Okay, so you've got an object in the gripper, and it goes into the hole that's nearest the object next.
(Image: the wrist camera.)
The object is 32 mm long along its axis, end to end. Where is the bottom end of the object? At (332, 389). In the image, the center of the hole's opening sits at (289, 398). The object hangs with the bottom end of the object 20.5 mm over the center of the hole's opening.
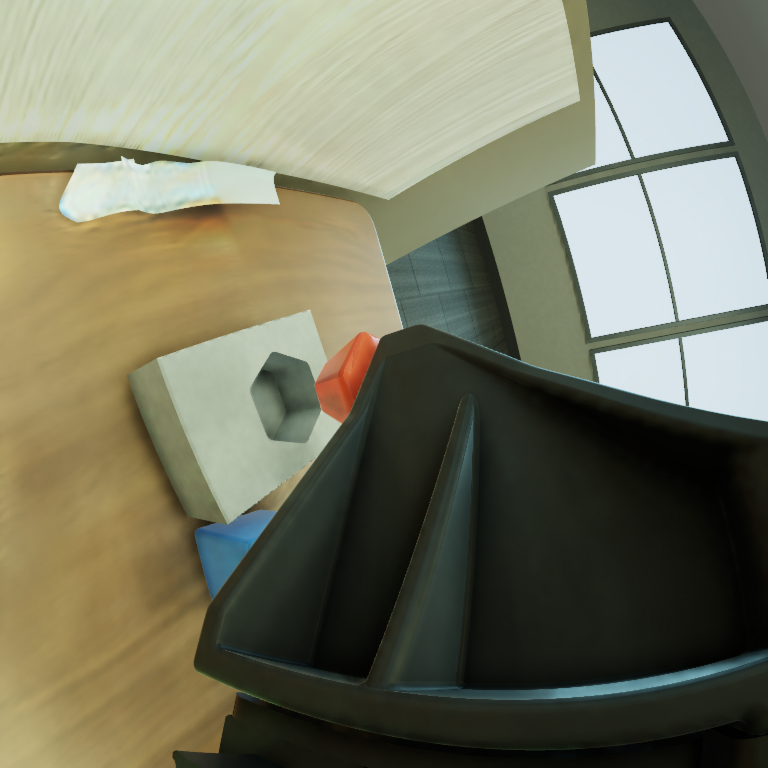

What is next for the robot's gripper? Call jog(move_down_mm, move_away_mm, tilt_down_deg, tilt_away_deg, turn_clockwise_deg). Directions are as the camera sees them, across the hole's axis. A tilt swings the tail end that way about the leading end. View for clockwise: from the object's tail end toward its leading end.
jog(0.1, 2.5, -5, 0, 0)
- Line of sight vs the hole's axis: 43°
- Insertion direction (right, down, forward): [-0.83, 0.16, 0.54]
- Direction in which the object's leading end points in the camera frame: [-0.84, 0.07, 0.53]
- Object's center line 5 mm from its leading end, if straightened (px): (345, 386)
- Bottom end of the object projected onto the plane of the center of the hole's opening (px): (283, 399)
